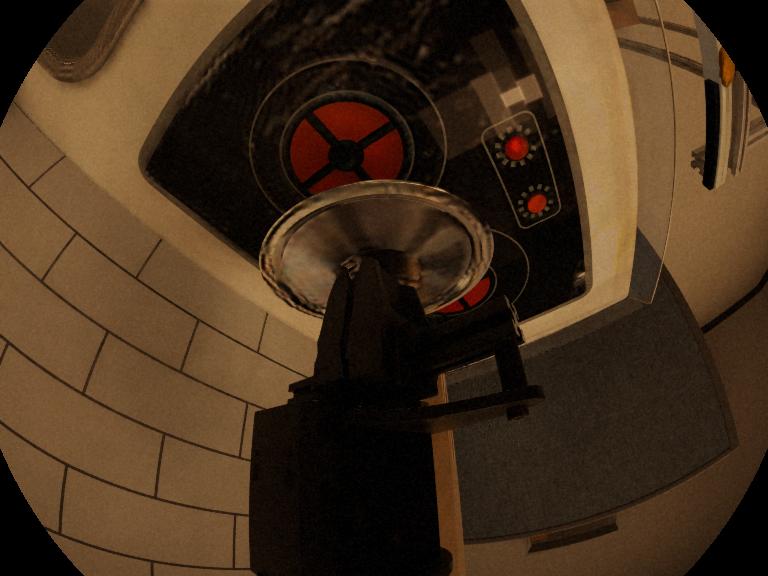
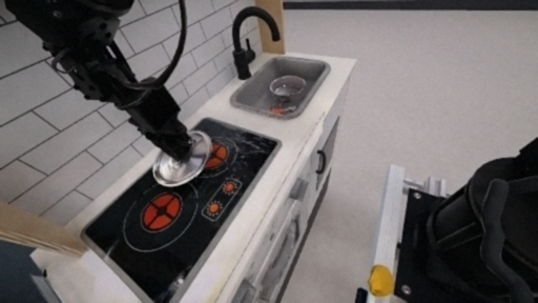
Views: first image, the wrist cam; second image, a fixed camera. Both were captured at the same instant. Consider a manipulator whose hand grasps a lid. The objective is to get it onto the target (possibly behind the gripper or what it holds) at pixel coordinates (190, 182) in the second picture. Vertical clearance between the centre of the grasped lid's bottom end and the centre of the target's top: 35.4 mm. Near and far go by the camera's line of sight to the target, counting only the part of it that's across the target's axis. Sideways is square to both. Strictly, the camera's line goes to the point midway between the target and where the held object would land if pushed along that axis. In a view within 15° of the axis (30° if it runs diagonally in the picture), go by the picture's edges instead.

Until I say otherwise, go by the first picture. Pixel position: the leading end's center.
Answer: (378, 270)
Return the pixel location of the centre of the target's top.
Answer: (419, 233)
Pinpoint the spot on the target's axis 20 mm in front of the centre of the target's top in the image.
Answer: (424, 258)
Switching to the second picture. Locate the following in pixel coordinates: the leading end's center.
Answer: (183, 156)
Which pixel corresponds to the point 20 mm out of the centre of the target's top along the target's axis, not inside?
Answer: (184, 175)
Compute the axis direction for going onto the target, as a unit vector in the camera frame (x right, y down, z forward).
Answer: [0.13, 0.64, 0.76]
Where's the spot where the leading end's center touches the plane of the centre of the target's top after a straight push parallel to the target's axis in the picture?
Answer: (193, 169)
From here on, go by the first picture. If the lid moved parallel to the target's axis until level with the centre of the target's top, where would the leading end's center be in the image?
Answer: (377, 221)
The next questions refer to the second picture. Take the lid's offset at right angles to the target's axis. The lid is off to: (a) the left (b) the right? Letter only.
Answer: b
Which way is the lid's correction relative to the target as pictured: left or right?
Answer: Left
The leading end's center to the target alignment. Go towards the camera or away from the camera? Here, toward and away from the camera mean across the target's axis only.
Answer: Towards
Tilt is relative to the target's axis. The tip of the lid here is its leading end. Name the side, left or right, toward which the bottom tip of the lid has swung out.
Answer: right
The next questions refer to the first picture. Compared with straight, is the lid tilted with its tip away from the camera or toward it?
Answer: It's tilted with its tip toward the camera.
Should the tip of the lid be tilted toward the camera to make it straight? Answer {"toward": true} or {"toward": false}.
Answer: {"toward": false}
